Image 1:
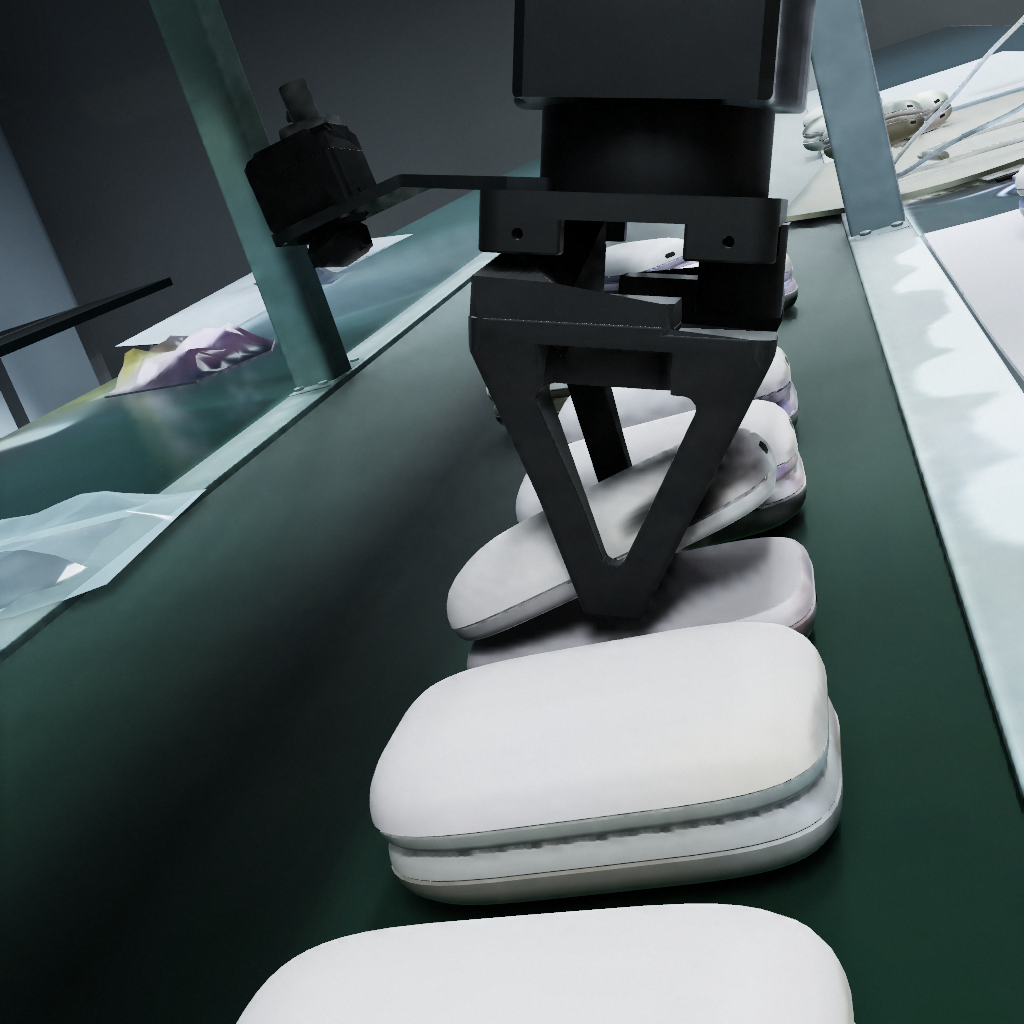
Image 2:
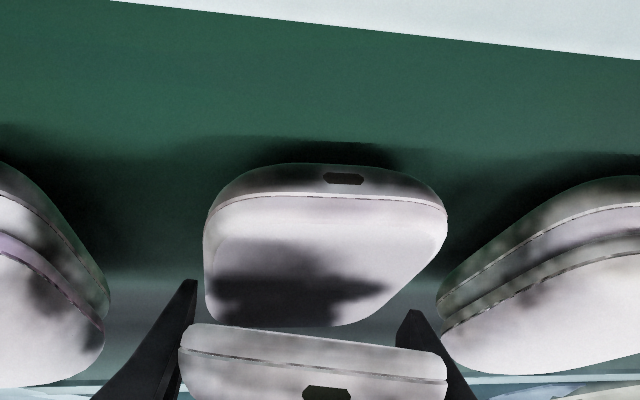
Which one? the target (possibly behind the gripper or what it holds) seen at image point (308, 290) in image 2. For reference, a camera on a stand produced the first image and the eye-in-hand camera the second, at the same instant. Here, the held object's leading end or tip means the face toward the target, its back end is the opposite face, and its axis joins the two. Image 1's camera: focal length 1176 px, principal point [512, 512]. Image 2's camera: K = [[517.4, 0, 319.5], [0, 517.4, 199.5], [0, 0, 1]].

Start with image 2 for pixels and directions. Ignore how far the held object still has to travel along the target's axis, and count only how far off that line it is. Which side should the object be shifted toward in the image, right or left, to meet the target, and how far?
Right, 2.7 mm

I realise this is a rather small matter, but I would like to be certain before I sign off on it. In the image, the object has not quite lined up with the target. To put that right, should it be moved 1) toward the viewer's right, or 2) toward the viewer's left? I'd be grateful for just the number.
1

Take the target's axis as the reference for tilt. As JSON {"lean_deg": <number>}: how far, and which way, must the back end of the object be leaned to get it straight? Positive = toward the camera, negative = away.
{"lean_deg": 12}

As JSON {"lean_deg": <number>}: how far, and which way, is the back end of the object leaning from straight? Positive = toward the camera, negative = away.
{"lean_deg": -12}

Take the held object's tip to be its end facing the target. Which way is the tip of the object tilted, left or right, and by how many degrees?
Right, 9 degrees
